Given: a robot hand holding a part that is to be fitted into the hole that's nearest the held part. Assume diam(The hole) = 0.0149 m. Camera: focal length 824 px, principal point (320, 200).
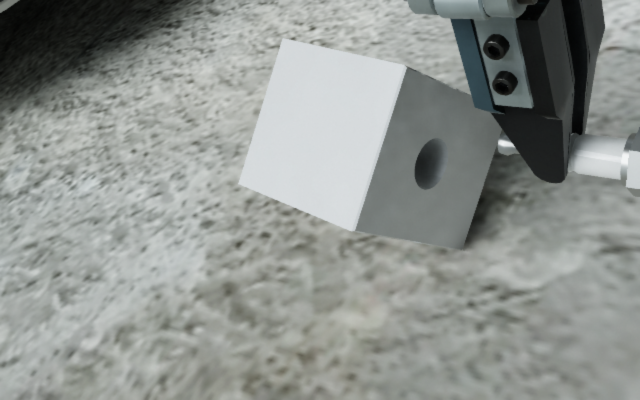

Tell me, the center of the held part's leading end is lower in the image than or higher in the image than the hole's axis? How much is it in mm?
higher, 11 mm
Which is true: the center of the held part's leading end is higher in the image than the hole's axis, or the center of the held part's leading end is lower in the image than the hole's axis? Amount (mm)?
higher, 11 mm
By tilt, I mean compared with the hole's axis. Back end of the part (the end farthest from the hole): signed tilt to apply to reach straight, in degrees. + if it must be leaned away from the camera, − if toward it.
-7.8°
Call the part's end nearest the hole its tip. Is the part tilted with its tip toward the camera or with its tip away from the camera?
It's tilted 7.8° with its tip toward the camera.
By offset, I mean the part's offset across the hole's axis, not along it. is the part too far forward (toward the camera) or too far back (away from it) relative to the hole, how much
too far back, 6 mm
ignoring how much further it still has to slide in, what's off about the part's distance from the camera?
it's too far
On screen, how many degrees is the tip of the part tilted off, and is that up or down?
7.5°, down
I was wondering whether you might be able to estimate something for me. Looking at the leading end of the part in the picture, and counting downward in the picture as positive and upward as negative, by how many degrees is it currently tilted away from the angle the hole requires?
+7.5°
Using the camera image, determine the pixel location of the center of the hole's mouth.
(431, 164)
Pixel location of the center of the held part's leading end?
(502, 143)
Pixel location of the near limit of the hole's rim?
(416, 160)
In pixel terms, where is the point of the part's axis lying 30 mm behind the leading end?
(612, 157)
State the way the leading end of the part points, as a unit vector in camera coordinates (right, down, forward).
[-0.81, -0.16, 0.56]
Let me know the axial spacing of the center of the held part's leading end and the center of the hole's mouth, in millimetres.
16 mm
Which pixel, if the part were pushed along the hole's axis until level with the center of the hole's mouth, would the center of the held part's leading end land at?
(455, 130)
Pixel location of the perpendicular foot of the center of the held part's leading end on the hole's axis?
(477, 178)
